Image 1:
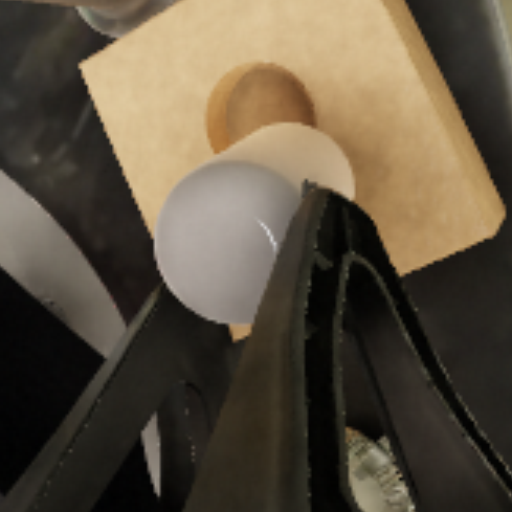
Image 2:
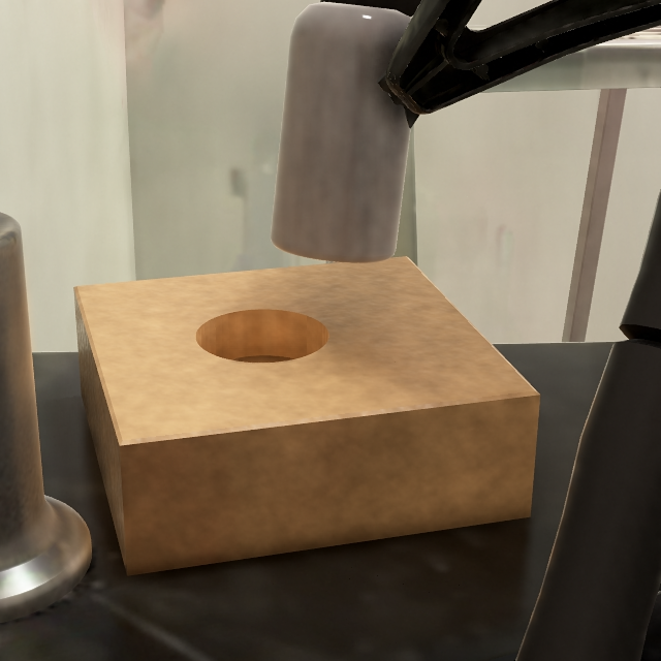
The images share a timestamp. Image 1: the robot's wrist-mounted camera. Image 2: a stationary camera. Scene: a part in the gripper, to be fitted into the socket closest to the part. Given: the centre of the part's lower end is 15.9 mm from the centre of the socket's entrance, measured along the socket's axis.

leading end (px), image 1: (291, 185)
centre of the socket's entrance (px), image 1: (259, 121)
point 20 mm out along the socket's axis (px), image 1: (223, 127)
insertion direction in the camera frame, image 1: [0.42, -0.03, 0.91]
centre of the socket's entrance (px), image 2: (262, 334)
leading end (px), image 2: (332, 250)
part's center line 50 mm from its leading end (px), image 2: (357, 27)
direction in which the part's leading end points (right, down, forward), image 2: [-0.11, 0.96, 0.25]
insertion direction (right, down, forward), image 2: [-0.01, 0.92, 0.40]
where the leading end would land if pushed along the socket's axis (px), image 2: (331, 314)
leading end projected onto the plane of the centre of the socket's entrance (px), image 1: (314, 176)
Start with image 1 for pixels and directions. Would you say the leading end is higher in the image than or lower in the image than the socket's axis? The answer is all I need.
lower
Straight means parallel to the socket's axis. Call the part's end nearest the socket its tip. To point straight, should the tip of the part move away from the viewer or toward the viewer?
toward
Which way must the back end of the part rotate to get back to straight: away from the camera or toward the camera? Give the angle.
Away from the camera, 9°
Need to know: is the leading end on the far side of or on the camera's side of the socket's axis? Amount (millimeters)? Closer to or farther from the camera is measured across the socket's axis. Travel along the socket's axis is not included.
camera's side, 10.7 mm
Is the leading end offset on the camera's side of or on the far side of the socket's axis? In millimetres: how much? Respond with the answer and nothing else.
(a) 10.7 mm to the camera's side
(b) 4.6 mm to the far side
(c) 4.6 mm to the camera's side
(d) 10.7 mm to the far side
a
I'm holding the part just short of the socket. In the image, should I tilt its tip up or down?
Down
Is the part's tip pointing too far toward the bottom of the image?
No
